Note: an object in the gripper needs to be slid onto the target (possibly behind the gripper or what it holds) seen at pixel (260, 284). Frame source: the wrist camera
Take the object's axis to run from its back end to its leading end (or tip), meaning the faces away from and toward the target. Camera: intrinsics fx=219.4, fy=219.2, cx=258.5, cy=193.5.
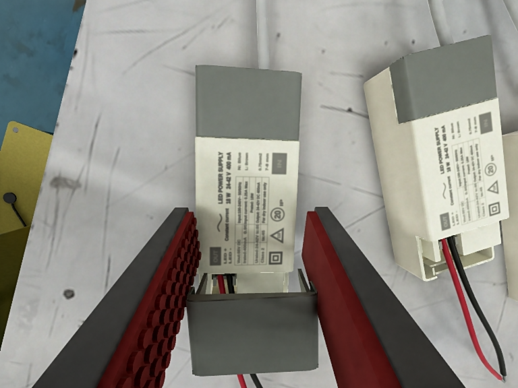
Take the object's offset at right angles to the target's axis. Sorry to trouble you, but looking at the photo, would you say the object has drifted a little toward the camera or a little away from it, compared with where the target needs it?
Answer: toward

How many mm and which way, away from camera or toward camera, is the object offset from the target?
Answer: 1.2 mm toward the camera.

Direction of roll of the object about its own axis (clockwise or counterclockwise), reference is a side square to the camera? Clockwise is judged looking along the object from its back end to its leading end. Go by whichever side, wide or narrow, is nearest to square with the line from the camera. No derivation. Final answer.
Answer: Counterclockwise

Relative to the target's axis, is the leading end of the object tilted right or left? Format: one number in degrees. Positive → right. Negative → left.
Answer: +5

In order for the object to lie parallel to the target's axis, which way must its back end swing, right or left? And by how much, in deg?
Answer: Right, 5 deg

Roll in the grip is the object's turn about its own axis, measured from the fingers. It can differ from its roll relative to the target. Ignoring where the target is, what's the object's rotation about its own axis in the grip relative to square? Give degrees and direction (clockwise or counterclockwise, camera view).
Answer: 2° counterclockwise

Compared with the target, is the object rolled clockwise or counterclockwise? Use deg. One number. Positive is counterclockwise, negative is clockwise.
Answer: +3

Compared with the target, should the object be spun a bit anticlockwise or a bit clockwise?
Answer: clockwise
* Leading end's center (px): (254, 298)
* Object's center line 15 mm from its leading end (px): (253, 327)
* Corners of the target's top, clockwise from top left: (236, 271), (284, 269), (283, 298), (236, 300)
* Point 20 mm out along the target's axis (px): (267, 317)
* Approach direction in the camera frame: [-0.11, -0.12, 0.99]
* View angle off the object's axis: 33 deg
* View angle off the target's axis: 30 deg
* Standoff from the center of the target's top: 0.0101 m
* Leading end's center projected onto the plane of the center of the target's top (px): (251, 284)
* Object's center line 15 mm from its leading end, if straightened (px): (258, 327)
